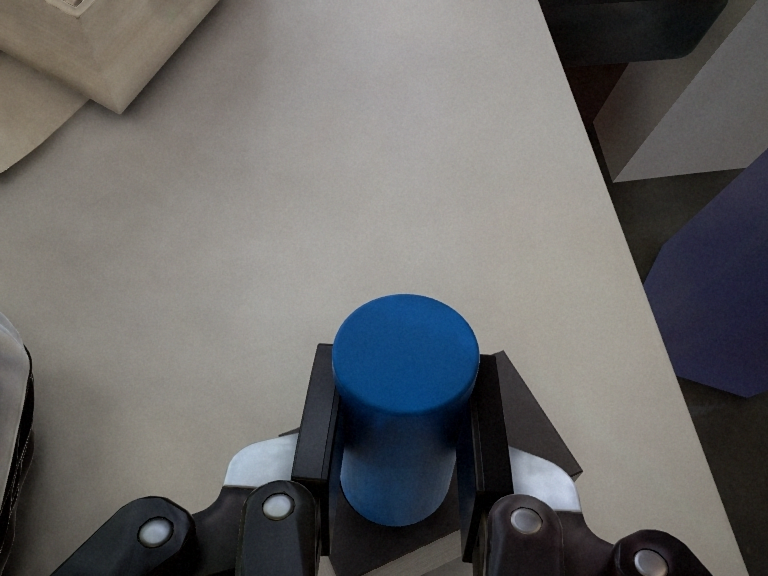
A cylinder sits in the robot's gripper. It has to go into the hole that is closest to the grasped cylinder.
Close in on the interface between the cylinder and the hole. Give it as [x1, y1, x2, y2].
[240, 286, 530, 576]
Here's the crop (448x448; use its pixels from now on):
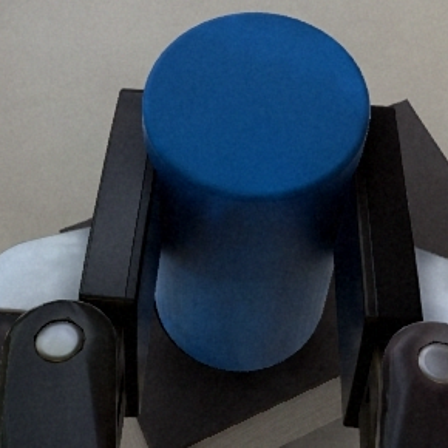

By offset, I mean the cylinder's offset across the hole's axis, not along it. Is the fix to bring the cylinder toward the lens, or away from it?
Away from the lens, 3.9 mm.

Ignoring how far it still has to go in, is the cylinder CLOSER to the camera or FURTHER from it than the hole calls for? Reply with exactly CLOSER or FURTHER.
CLOSER
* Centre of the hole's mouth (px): (236, 288)

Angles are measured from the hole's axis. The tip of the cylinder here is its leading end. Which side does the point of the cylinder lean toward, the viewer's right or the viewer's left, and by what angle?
The viewer's right, 4.3°
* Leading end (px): (240, 289)
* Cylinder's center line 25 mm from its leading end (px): (245, 223)
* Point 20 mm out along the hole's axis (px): (249, 240)
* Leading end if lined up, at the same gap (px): (242, 268)
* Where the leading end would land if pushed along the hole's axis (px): (234, 309)
